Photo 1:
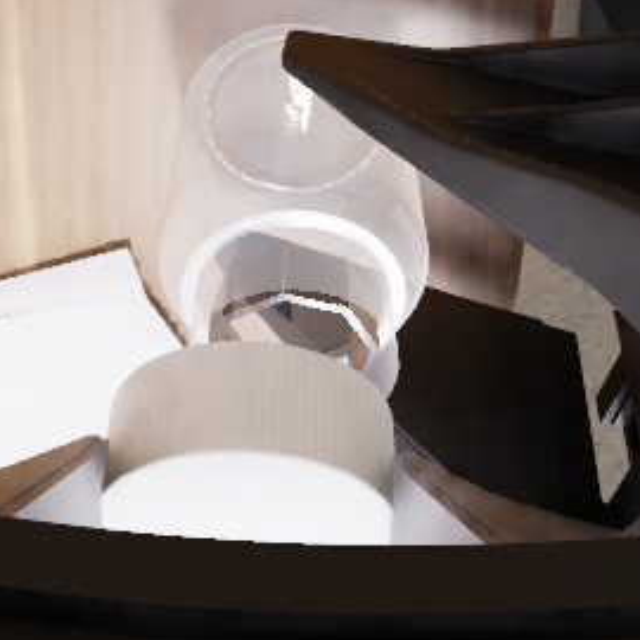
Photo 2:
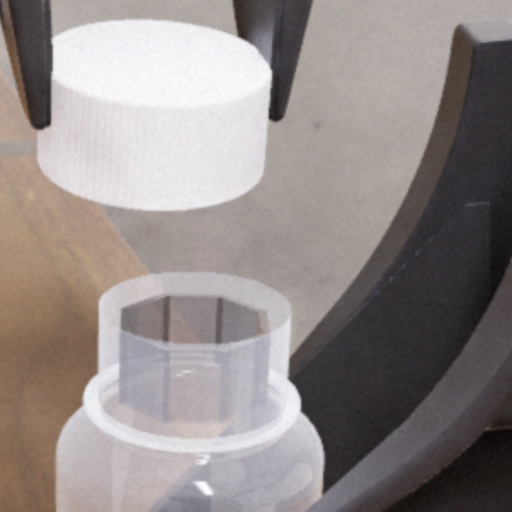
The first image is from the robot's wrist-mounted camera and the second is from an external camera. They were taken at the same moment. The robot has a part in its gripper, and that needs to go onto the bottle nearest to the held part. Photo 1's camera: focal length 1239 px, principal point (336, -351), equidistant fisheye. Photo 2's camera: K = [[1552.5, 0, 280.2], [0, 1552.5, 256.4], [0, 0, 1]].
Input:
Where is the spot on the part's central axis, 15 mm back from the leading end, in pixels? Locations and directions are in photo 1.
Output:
(247, 516)

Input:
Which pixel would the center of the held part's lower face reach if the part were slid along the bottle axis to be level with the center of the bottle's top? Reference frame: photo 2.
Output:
(149, 303)

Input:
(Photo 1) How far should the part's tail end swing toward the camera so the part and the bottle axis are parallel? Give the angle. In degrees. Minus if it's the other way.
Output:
8

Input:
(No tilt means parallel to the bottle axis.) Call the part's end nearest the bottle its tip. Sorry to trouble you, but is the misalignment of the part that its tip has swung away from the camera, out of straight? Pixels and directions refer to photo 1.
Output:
No

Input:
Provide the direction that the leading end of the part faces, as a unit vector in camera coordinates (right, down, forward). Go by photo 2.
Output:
[-0.09, 0.88, 0.47]

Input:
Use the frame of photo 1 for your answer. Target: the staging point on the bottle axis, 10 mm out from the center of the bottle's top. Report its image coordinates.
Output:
(291, 400)

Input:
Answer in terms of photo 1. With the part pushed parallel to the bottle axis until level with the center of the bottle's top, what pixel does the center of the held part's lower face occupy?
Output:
(257, 312)

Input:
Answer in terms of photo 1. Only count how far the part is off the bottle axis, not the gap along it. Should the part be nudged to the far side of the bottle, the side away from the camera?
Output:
Yes

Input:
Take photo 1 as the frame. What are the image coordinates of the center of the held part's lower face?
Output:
(251, 426)

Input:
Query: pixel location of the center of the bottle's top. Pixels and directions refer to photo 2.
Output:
(194, 320)

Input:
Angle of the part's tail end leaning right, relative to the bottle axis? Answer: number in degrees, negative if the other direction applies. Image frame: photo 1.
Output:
0

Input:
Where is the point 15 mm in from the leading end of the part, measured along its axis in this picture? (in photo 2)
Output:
(155, 75)

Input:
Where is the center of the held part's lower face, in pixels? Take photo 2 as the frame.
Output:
(151, 160)

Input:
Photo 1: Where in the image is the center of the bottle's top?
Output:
(292, 357)

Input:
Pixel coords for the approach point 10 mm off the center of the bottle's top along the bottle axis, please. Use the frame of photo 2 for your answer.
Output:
(195, 263)

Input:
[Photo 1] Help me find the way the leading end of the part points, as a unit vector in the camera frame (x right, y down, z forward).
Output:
[-0.01, -0.29, 0.96]
